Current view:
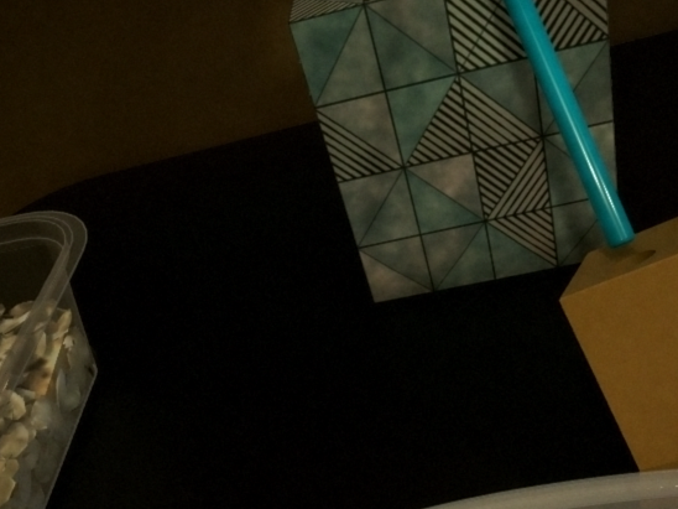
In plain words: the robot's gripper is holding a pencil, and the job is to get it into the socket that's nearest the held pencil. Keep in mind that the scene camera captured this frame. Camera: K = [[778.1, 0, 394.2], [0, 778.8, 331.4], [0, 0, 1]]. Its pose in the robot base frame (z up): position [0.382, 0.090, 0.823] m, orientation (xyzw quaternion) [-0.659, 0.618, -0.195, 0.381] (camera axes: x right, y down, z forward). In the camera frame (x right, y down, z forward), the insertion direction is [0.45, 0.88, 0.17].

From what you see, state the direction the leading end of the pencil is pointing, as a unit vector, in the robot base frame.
[-0.66, -0.33, -0.68]

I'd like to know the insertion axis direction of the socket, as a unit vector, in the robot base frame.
[-0.39, -0.35, -0.85]

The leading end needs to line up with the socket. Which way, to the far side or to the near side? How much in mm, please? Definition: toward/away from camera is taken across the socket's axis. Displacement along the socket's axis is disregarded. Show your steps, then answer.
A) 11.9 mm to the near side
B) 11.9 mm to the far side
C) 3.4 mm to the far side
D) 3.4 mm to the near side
Leading end at (623, 245), socket at (633, 260)
Gap along the axis ≈ 4.2 mm
Pushed straight in, it lands at (629, 259)
Its miss has a component of 2.7 px to the far side
Scale that way ≈ 0.8 px/mm
Offset = 2.7 / 0.8 = 3.4 mm
=> D

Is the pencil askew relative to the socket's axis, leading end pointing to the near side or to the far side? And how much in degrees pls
Near side, 18°

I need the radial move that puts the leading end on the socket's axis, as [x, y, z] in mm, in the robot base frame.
[-2.9, -0.7, 1.6]
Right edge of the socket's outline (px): (655, 250)
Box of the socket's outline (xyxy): [611, 249, 656, 271]
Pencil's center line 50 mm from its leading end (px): (552, 81)
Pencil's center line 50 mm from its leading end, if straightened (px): (545, 72)
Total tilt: 18°
